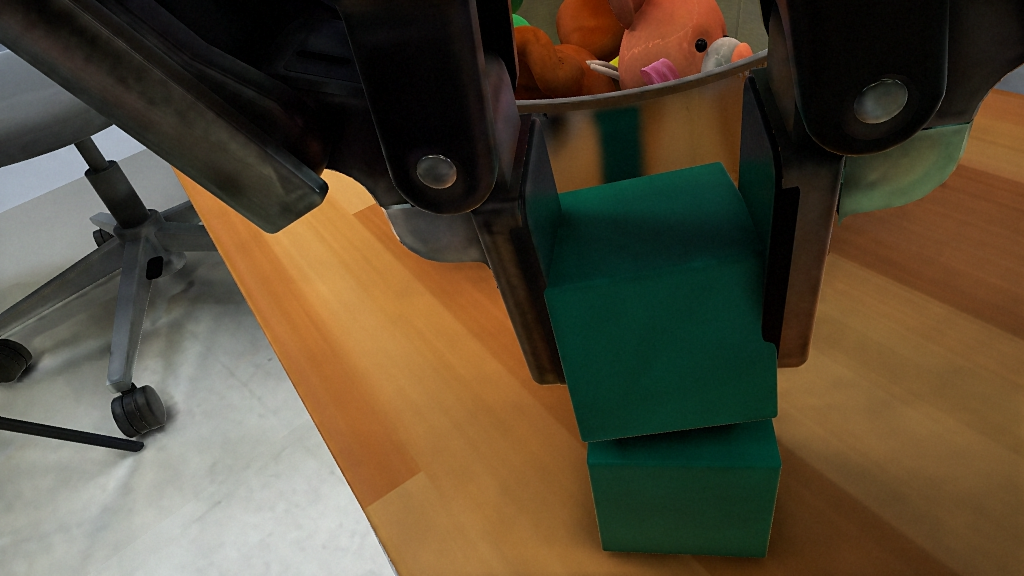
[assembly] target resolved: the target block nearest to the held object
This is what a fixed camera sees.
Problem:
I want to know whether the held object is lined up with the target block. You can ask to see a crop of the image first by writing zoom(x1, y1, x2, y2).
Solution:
zoom(400, 186, 790, 576)
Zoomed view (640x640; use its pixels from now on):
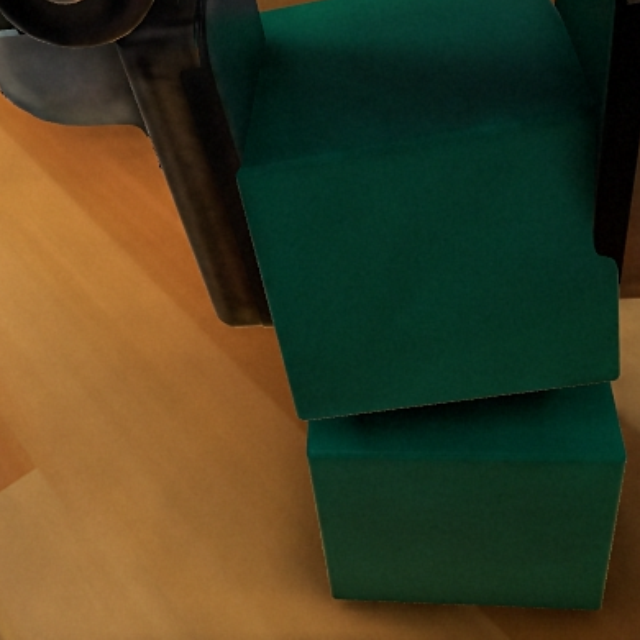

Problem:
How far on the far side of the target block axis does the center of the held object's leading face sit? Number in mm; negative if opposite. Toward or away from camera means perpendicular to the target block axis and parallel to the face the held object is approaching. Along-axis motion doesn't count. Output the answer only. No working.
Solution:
+1.6

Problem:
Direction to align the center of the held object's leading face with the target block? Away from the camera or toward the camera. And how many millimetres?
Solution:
1.6 mm toward

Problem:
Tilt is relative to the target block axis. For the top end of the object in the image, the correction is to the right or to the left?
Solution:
right

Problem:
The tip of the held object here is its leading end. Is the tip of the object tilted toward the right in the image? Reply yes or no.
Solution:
yes

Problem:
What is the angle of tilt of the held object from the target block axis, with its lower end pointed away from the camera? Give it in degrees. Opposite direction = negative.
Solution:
-6

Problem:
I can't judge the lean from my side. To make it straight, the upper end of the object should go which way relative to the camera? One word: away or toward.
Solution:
toward

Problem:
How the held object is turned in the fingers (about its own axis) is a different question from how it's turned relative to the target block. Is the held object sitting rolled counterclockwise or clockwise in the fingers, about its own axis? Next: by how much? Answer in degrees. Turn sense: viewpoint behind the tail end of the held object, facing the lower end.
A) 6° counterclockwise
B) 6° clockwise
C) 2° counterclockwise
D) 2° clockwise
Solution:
A

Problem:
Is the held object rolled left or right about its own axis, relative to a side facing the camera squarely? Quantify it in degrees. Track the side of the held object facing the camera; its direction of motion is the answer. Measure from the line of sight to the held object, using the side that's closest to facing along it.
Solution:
3° right

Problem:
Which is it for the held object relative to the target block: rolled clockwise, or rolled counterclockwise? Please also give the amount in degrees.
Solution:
7° counterclockwise

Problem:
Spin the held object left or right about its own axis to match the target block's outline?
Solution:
left

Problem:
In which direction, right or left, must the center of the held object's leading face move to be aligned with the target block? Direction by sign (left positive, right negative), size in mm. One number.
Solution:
-2.0
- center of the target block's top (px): [452, 336]
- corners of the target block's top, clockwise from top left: [317, 240], [580, 233], [628, 461], [304, 454]
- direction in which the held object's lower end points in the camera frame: [0.24, 0.82, 0.52]
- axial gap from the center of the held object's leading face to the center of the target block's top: 3.9 mm
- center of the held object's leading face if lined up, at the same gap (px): [451, 311]
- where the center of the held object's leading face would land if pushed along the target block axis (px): [432, 324]
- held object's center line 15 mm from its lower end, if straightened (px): [428, 193]
